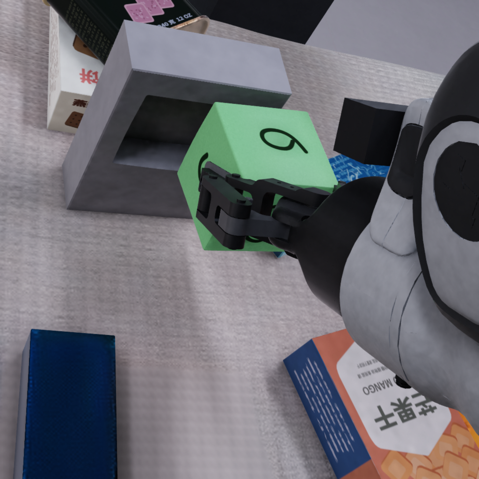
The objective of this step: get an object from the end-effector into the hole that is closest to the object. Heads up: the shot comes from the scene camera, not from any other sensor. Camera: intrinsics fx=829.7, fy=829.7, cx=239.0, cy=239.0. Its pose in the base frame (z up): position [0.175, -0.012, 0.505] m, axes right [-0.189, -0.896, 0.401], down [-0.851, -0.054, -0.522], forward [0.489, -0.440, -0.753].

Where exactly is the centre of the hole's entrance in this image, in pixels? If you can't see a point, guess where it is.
(180, 137)

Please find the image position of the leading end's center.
(240, 142)

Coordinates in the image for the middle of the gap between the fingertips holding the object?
(254, 180)

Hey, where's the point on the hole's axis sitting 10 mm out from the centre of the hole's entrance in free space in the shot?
(182, 149)

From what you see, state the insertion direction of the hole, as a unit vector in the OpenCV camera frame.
[-0.19, -0.85, 0.49]

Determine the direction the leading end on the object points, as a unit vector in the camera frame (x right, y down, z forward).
[-0.27, -0.79, 0.55]

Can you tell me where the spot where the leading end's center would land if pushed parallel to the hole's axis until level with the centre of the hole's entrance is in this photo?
(236, 126)

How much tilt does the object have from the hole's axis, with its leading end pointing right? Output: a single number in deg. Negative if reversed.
-5

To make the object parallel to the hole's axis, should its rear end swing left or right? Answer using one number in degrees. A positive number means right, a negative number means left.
-5

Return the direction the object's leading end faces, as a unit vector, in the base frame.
[0.99, 0.05, -0.11]

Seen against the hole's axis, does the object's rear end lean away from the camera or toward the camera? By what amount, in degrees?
Toward, 4°

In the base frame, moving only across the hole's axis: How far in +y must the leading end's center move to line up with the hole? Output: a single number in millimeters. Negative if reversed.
35

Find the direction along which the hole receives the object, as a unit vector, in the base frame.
[1.00, 0.00, 0.00]

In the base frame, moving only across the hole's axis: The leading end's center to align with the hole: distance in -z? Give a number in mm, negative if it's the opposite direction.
19
